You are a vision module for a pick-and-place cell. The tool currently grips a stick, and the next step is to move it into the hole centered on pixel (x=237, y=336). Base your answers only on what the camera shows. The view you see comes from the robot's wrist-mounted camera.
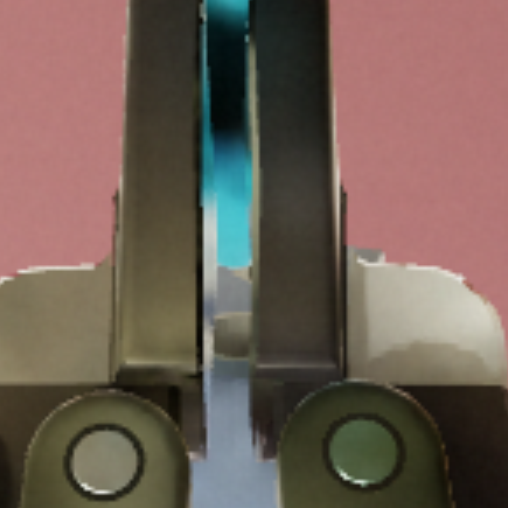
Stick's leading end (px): [235, 246]
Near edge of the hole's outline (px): [237, 357]
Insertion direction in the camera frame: [0.04, 0.90, 0.43]
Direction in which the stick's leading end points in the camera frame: [0.05, 0.67, 0.74]
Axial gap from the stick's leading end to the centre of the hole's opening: 7 mm
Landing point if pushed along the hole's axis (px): [236, 303]
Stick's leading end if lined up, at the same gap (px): [236, 277]
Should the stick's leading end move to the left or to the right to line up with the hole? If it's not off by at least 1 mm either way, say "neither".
neither
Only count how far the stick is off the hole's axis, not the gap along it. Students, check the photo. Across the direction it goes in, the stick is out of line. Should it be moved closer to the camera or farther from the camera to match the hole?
Closer
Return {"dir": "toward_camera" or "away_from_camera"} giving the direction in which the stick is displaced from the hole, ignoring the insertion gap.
{"dir": "away_from_camera"}
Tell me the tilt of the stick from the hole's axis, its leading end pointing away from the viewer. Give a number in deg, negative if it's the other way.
22
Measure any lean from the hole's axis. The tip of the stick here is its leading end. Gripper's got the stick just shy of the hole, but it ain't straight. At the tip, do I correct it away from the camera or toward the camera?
Toward
